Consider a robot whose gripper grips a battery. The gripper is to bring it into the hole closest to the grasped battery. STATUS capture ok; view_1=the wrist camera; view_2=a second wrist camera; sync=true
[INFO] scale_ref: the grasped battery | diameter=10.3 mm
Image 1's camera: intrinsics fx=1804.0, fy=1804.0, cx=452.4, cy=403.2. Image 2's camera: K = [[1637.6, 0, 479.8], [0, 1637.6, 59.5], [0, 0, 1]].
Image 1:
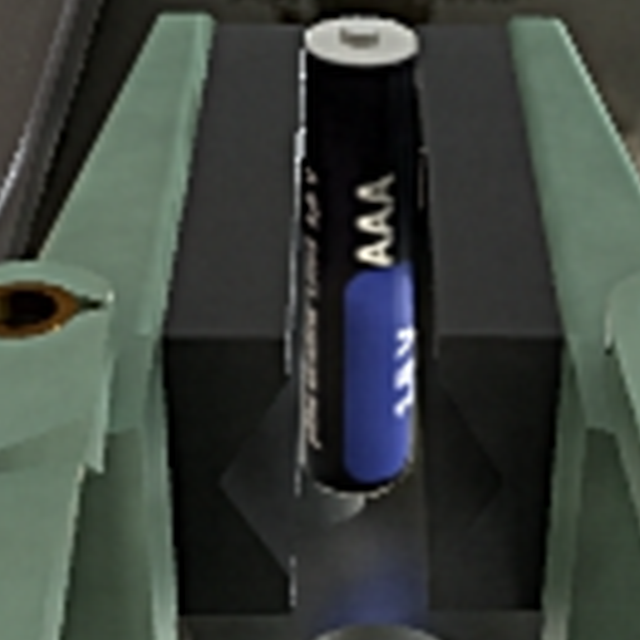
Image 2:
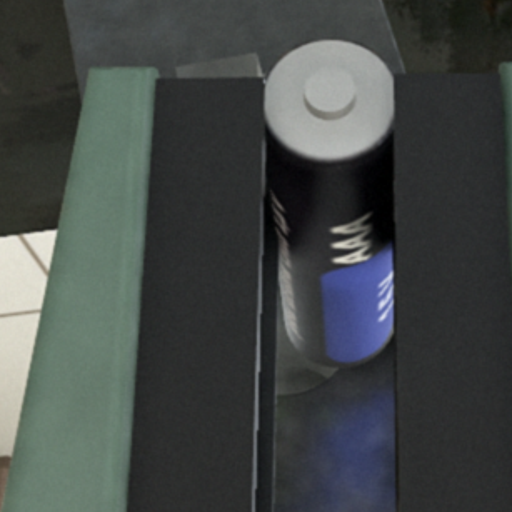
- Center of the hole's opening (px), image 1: [300, 496]
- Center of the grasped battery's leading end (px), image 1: [356, 469]
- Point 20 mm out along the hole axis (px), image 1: [303, 300]
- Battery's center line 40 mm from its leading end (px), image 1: [361, 76]
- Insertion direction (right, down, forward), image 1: [-0.05, 0.91, 0.41]
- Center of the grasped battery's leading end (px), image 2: [340, 318]
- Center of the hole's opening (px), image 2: [284, 335]
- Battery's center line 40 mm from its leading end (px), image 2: [331, 118]
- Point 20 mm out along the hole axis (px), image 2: [279, 216]
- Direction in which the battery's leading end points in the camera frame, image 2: [-0.06, 0.49, 0.87]
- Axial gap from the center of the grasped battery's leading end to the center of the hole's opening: 3 mm
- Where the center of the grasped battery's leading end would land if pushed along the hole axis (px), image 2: [340, 334]
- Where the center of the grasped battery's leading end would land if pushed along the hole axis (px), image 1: [355, 497]
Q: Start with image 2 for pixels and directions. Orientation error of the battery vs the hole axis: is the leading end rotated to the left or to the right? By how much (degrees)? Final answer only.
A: Right, 1°
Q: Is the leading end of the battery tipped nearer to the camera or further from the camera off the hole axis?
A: Further
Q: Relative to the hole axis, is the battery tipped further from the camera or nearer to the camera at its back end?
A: Nearer
